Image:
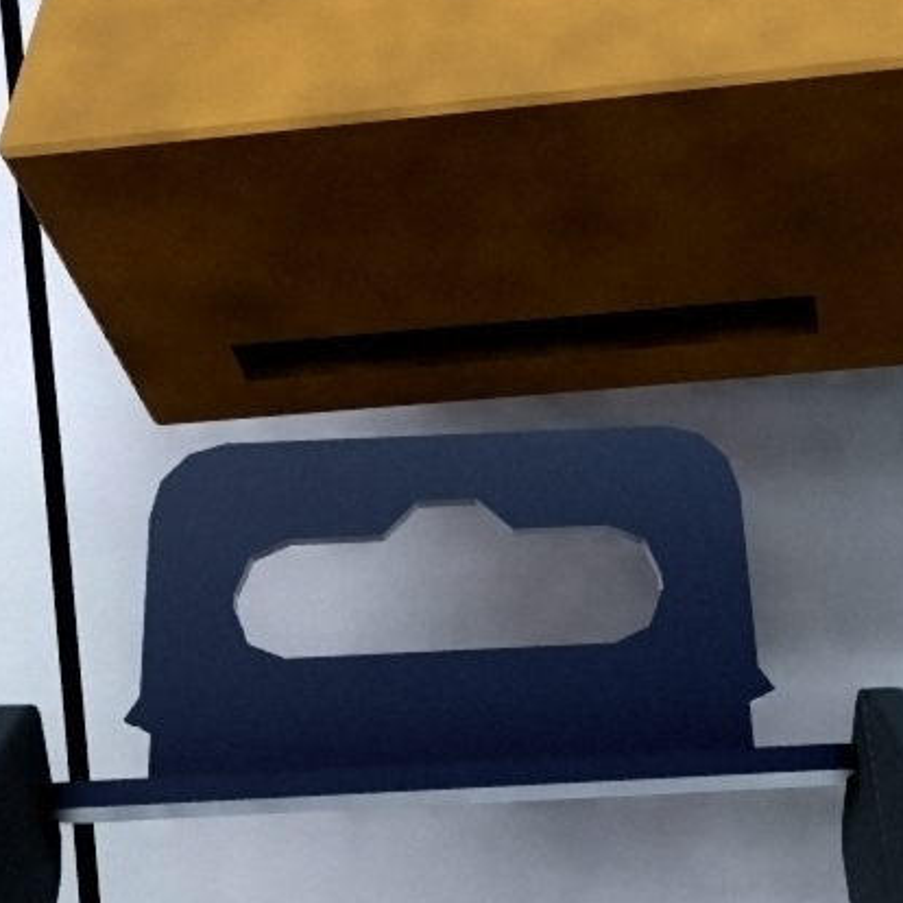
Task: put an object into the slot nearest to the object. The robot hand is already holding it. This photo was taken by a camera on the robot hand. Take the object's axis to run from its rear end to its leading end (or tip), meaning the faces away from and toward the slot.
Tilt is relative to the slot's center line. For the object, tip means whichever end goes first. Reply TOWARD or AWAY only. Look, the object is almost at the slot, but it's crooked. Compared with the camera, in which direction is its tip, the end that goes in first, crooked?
TOWARD
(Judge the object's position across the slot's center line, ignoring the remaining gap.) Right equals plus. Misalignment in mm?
-5.4 mm
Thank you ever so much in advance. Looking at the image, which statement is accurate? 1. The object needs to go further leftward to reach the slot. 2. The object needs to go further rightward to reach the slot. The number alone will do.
2
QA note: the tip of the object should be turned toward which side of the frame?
Right
